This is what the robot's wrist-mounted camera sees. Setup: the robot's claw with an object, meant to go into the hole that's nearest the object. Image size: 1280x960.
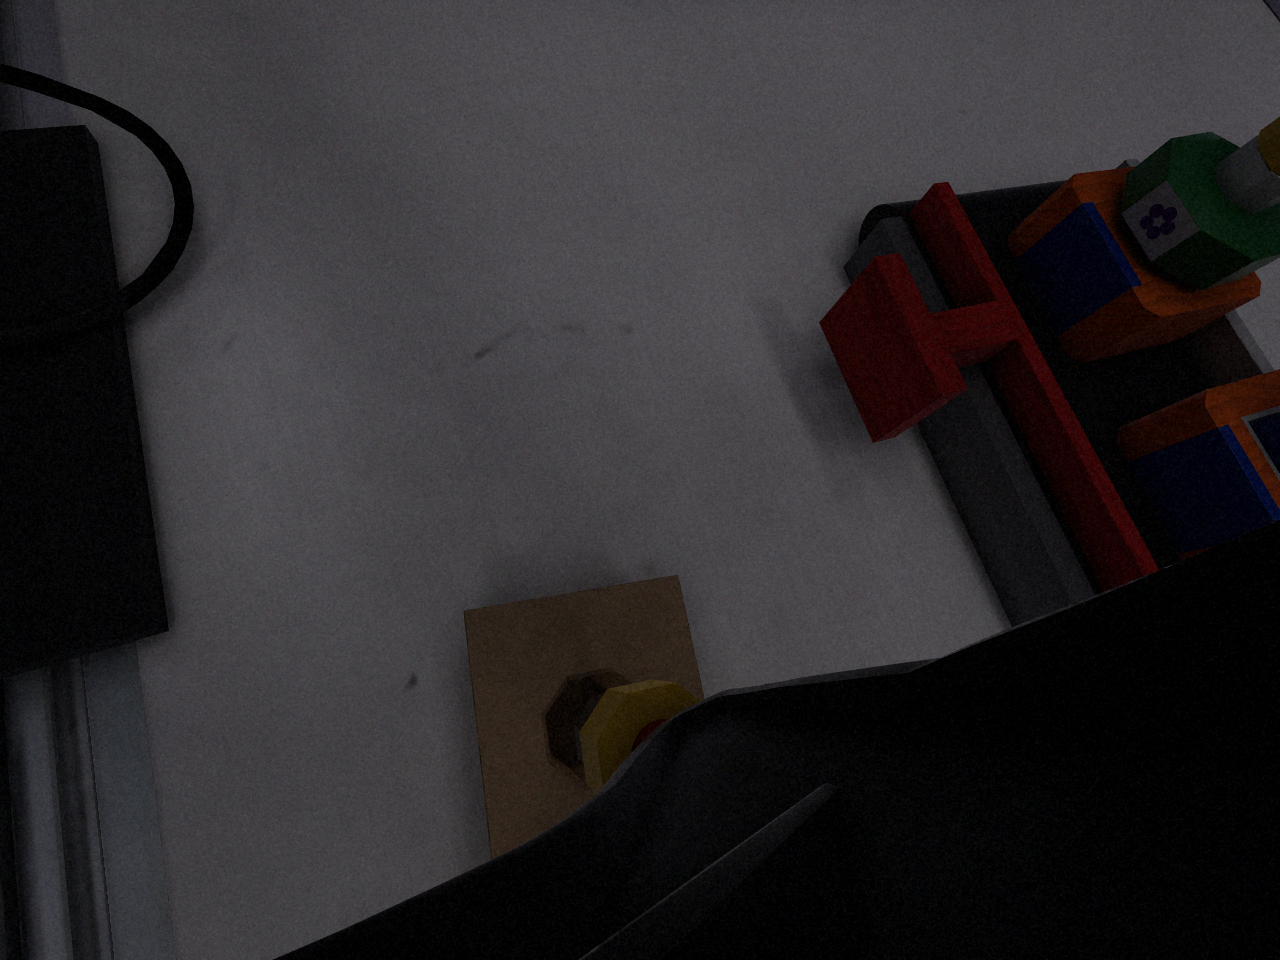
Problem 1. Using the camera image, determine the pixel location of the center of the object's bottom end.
(613,732)

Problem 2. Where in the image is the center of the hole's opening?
(597,726)

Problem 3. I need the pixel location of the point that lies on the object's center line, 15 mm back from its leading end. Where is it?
(635,742)

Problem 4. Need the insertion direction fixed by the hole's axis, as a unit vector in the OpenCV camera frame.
[-0.20, 0.32, 0.92]

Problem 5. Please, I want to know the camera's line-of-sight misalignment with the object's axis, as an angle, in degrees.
17 degrees

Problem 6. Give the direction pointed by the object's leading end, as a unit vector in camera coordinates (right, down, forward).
[-0.31, 0.25, 0.92]

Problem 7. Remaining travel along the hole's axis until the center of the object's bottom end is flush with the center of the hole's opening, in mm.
Unclear when looking along the axis: probably 22 to 39 mm. A look from the side would help.

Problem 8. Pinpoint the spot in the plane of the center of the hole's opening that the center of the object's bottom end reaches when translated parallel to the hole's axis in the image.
(596,727)

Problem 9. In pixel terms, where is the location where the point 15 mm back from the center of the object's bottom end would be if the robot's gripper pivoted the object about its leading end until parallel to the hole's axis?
(626,736)

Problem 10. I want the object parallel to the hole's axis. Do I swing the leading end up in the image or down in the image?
down

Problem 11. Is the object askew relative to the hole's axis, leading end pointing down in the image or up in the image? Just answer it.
up
